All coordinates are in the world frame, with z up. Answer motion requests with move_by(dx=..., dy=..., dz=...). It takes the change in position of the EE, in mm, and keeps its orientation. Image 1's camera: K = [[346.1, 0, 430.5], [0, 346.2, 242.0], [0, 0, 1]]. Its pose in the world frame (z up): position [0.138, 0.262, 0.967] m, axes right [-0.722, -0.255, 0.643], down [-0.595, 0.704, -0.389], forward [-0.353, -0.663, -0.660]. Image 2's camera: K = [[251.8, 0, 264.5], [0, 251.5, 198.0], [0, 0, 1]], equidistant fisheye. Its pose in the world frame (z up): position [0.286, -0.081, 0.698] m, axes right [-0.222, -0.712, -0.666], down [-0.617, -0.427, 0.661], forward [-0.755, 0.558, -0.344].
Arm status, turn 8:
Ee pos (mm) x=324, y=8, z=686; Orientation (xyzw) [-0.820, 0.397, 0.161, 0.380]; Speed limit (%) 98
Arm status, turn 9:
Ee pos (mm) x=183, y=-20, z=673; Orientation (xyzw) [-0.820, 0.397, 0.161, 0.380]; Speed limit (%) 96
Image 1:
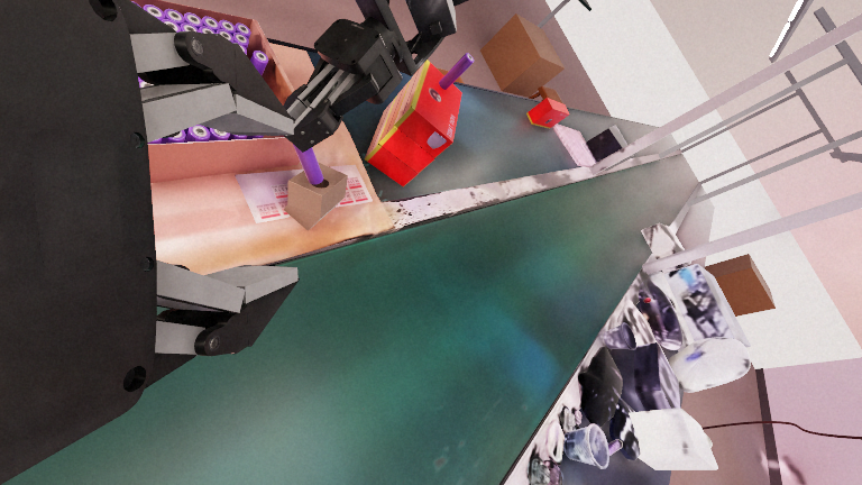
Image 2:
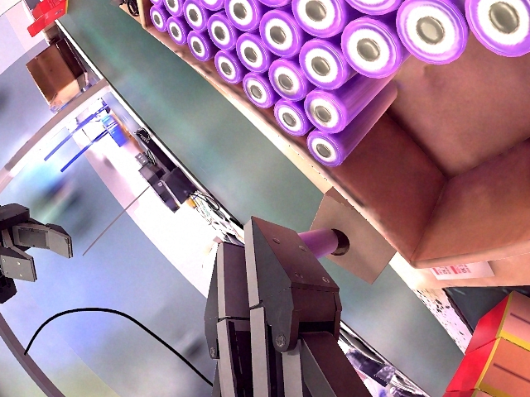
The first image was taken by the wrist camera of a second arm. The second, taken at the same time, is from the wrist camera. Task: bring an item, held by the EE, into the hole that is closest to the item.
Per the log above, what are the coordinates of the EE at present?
x=183, y=-20, z=673
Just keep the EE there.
move_by(dx=0, dy=0, dz=0)
